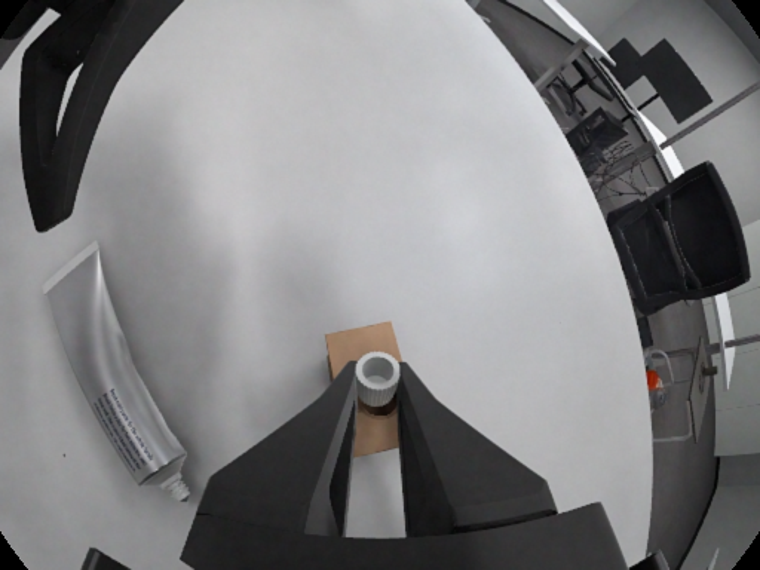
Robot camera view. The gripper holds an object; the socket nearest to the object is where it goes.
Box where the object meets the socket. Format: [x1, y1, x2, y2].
[310, 340, 460, 490]
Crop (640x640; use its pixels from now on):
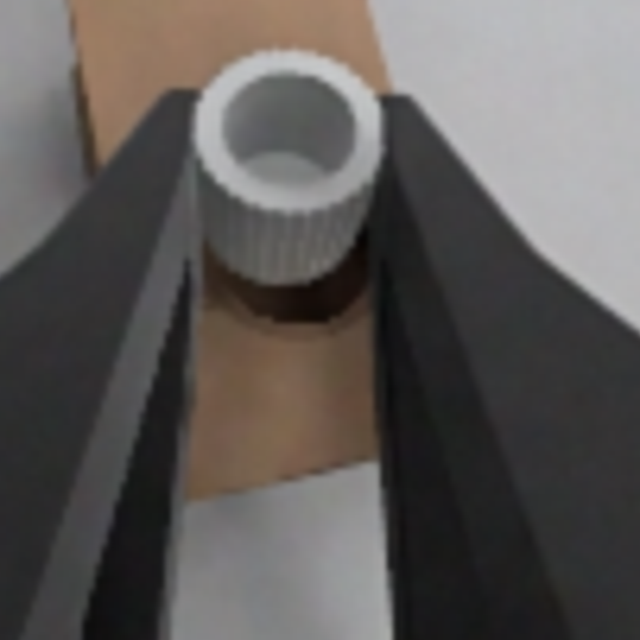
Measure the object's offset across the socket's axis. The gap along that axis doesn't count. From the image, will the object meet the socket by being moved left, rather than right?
No
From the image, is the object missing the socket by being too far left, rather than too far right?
Yes
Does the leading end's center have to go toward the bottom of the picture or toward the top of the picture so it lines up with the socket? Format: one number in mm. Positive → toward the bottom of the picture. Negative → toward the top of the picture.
1
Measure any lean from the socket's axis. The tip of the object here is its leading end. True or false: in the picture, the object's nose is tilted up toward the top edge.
False
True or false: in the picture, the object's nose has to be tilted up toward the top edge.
True
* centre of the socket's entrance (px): (298, 242)
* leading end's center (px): (278, 219)
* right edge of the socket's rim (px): (382, 242)
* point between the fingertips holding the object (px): (287, 143)
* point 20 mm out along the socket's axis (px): (306, 206)
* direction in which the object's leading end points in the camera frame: [-0.07, 0.73, 0.68]
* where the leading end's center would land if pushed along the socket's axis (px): (276, 236)
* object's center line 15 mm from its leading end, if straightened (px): (282, 187)
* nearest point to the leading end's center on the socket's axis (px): (302, 225)
